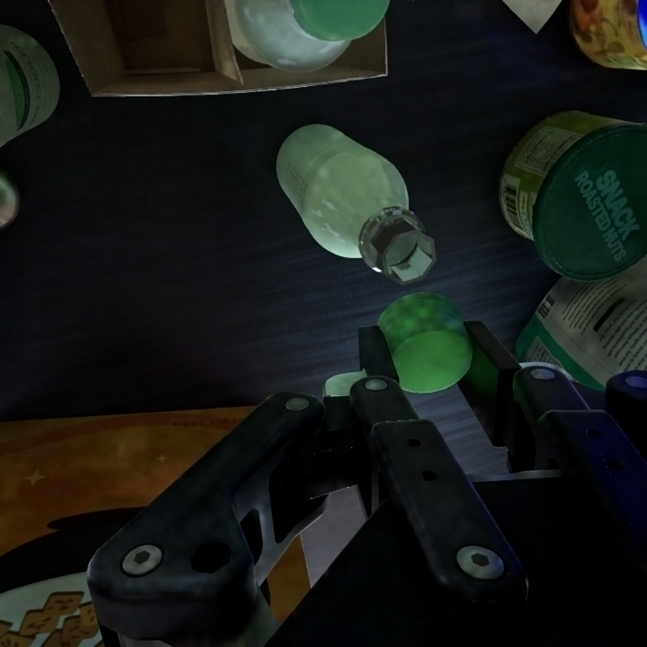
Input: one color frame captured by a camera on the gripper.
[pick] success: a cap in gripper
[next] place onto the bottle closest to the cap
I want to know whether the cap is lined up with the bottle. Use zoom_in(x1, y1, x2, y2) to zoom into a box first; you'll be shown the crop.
zoom_in(310, 210, 500, 400)
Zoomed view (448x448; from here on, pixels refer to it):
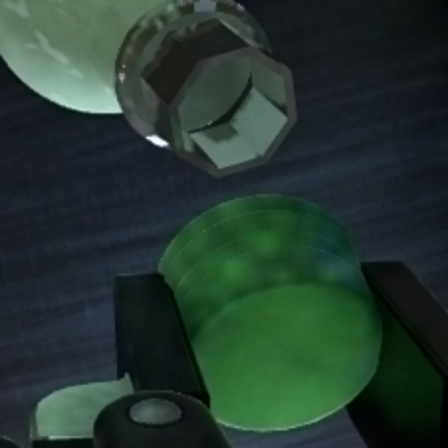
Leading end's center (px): (252, 267)
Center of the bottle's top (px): (233, 113)
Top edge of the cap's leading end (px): (264, 187)
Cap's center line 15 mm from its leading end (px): (276, 344)
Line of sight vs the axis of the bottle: 30°
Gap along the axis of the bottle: 2.93 cm
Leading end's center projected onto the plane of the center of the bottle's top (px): (181, 180)
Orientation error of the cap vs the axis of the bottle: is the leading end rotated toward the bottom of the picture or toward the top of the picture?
Up
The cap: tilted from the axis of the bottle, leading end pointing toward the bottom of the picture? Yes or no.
No
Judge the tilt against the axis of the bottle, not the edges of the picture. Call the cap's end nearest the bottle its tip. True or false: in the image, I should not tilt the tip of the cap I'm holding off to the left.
False
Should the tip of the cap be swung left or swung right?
It should be swung left.
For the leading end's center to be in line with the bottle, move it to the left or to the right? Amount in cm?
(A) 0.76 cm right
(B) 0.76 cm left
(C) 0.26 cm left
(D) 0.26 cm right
A
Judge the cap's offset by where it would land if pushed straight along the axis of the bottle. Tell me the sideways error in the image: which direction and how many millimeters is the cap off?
Left, 7.6 mm
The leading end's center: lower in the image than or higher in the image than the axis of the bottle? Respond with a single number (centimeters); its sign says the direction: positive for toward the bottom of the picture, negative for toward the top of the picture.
1.01
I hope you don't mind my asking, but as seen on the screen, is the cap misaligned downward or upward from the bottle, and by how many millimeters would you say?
Downward, 10.1 mm
